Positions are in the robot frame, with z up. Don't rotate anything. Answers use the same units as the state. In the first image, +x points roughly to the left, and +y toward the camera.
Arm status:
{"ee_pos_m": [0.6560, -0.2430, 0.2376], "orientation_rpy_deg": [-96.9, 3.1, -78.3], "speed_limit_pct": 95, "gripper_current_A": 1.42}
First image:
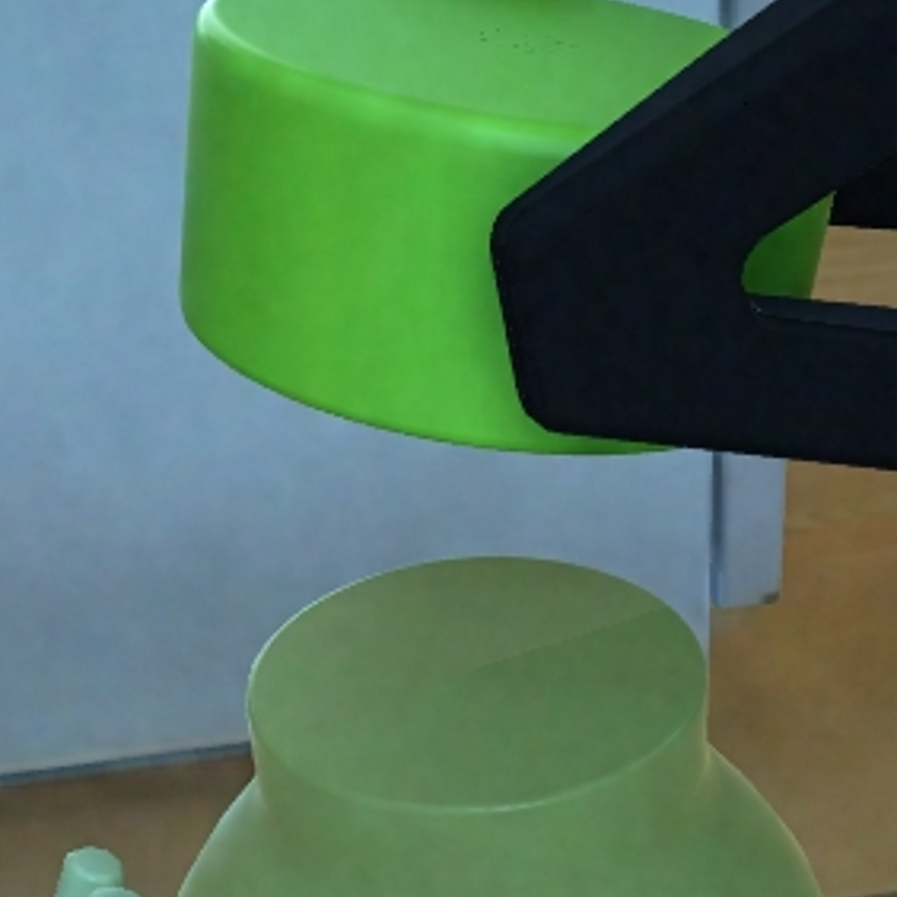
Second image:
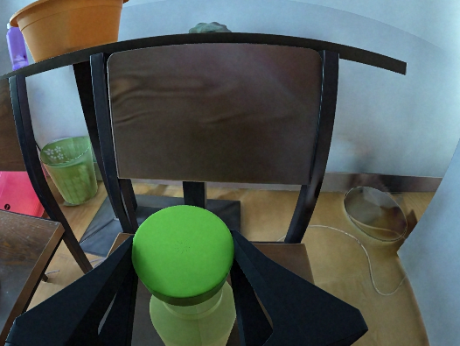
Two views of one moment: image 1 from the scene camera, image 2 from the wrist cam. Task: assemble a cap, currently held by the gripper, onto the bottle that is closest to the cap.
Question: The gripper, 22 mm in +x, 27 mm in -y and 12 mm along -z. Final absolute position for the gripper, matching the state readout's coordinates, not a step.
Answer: [0.6780, -0.2700, 0.2256]
